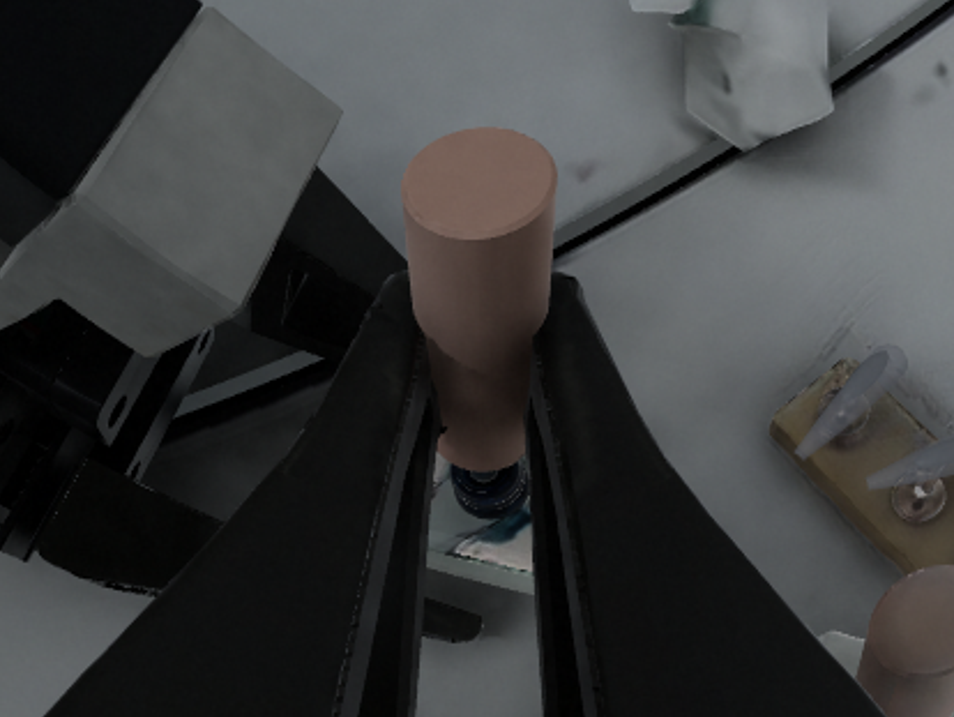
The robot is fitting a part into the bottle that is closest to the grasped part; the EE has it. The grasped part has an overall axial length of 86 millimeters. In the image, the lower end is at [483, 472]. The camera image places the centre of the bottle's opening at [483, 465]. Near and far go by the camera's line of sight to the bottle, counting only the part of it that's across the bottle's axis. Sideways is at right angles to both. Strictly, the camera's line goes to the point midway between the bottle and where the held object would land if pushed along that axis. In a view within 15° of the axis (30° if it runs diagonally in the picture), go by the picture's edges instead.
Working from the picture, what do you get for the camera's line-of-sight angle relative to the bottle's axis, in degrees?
19°
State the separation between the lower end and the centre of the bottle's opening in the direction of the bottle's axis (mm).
2.8 mm
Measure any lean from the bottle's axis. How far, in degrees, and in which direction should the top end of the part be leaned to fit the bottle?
6° to the left
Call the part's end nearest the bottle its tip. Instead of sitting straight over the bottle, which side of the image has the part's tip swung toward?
Left
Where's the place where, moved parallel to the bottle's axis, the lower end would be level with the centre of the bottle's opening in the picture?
[485, 476]
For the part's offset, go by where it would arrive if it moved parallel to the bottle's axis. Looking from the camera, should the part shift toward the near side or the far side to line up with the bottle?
Far side
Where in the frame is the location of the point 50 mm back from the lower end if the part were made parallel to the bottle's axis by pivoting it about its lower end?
[433, 352]
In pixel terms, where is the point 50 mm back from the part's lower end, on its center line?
[481, 349]
